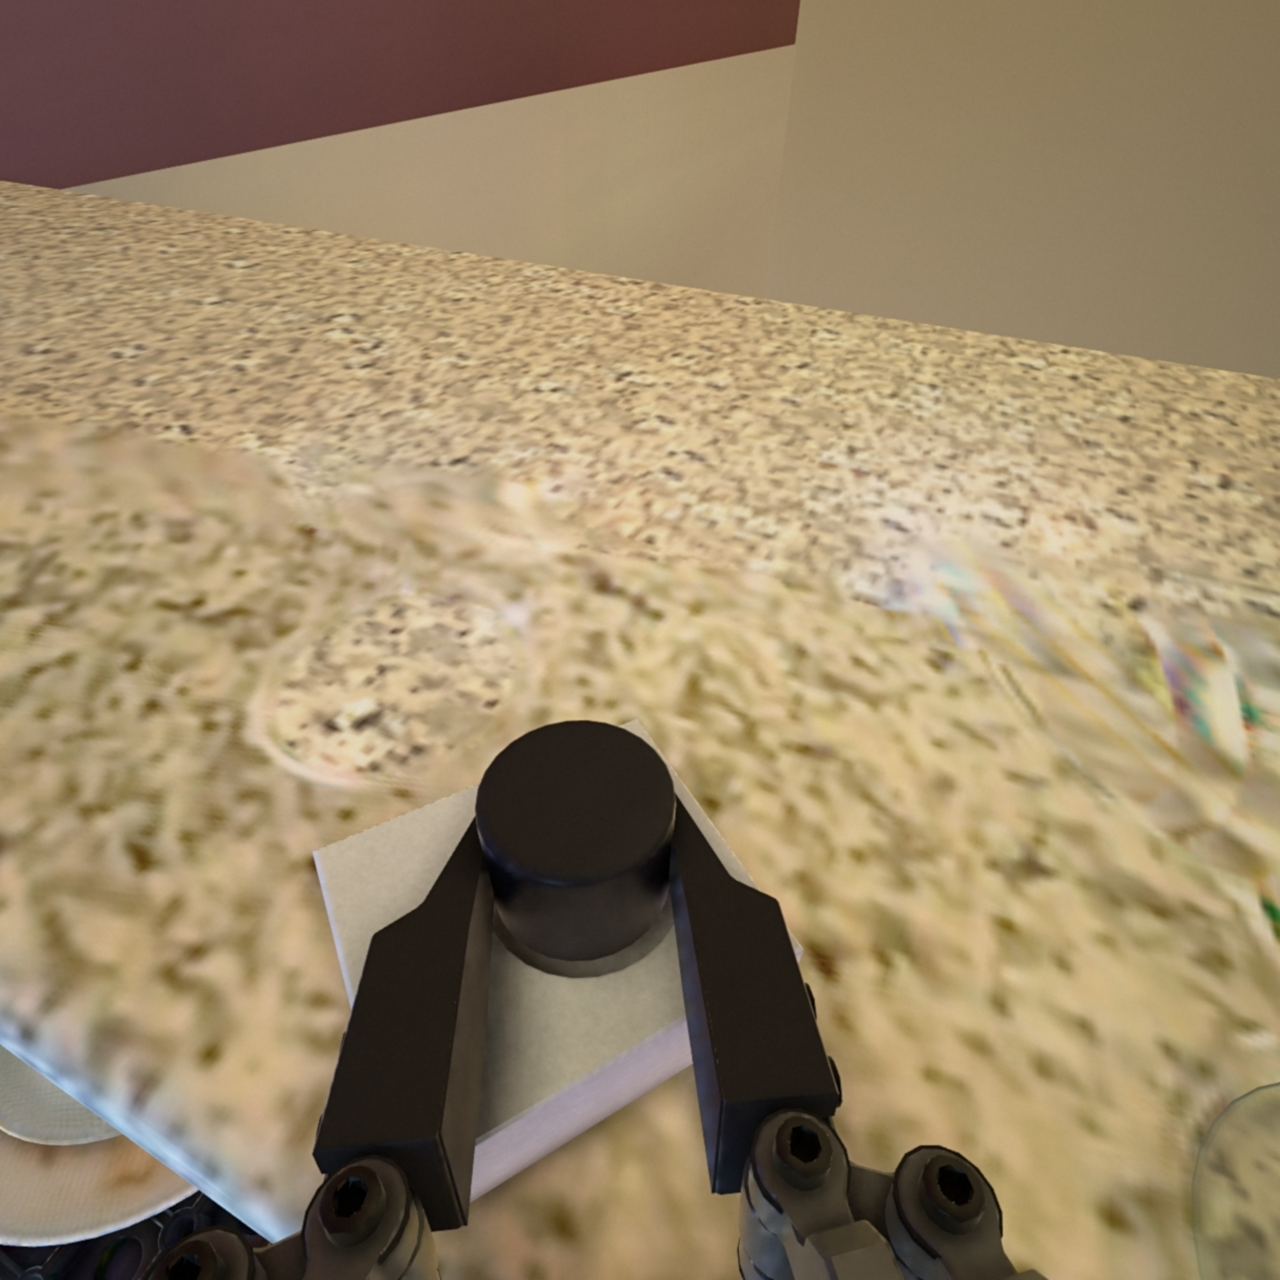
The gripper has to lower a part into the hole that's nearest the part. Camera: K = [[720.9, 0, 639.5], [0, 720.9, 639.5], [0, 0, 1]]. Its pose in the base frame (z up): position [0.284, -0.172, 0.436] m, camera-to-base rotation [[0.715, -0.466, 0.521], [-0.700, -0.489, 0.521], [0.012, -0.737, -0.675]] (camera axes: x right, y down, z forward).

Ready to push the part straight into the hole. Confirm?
Yes. It's lined up and straight, so guide it straight in.
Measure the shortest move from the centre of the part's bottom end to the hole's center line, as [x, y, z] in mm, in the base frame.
[0.4, -0.3, 0.0]
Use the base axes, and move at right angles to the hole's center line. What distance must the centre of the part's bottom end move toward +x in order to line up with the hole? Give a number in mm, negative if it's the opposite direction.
0.4
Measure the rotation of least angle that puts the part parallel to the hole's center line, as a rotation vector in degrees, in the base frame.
[1, -1, 0]
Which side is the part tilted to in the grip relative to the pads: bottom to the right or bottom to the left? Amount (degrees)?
0.2° left
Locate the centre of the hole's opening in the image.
(584, 875)
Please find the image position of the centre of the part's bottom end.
(581, 873)
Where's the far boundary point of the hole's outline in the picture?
(578, 792)
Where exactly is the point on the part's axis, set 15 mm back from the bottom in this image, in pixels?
(578, 824)
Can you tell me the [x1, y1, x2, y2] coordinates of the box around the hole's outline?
[483, 792, 684, 977]
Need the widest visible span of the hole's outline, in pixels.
204
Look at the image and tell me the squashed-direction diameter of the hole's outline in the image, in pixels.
184
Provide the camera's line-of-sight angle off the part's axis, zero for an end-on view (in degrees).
30.8
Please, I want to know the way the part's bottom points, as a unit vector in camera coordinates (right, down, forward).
[-0.01, 0.75, 0.66]
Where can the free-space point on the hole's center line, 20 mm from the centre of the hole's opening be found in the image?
(579, 809)
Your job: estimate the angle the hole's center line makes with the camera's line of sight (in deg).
29.6
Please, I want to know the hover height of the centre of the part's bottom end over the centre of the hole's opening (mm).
0.6
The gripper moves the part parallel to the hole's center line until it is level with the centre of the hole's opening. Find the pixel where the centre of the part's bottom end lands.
(582, 875)
